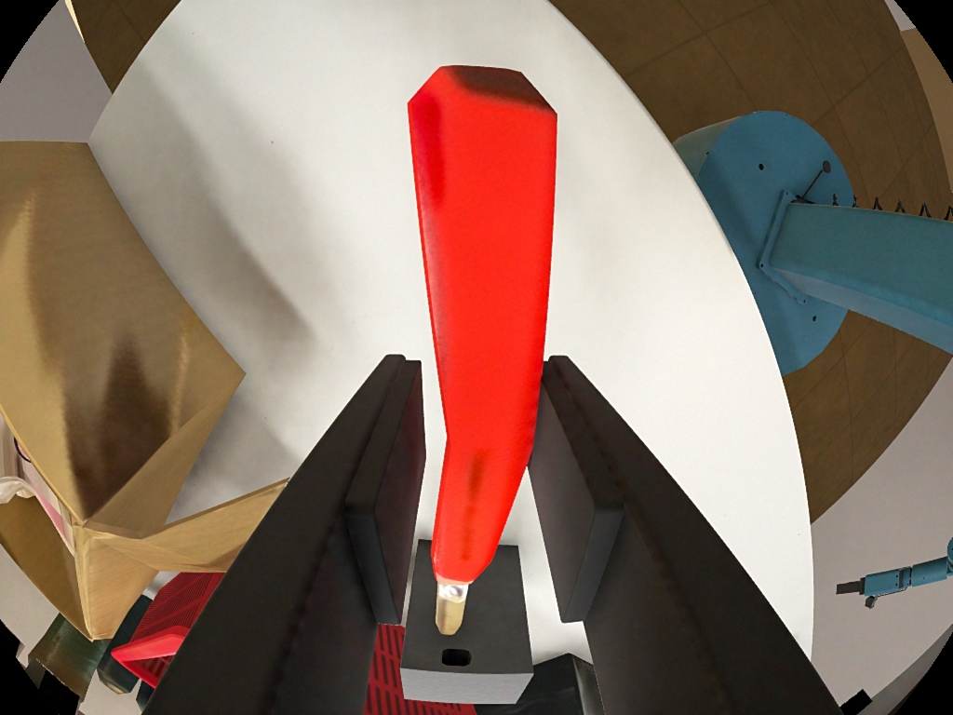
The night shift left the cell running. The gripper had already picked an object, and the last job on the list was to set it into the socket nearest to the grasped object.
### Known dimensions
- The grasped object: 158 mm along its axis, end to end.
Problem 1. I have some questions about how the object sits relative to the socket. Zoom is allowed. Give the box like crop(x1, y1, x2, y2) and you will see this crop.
crop(390, 570, 510, 690)
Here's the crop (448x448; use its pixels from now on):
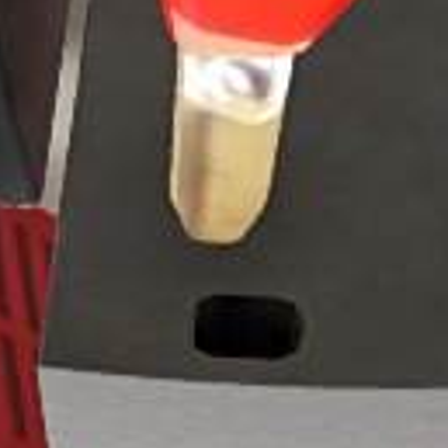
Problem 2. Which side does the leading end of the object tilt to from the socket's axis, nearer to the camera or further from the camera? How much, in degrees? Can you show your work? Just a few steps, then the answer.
If it were straight, the object would be seen about 29° from end-on
It's seen about 24° from end-on
Its tail end leans 29 - 24 = 5° nearer to the camera, so its leading end points further from the camera
Answer: Further, 5°
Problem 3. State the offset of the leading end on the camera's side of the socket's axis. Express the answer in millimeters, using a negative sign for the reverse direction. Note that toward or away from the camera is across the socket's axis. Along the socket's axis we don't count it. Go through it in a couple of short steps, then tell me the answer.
Leading end at (214, 225), socket at (246, 326)
Gap along the axis ≈ 16.8 mm
Pushed straight in, it lands at (207, 293)
Its miss has a component of 28.8 px further from the camera
Scale that way ≈ 7.71 px/mm
Offset = 28.8 / 7.71 = 3.7 mm
Answer: -3.7
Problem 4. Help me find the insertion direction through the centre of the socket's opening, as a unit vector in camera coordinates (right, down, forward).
[-0.10, 0.93, 0.34]
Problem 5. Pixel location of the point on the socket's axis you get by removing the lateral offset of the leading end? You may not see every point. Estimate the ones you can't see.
(256, 261)
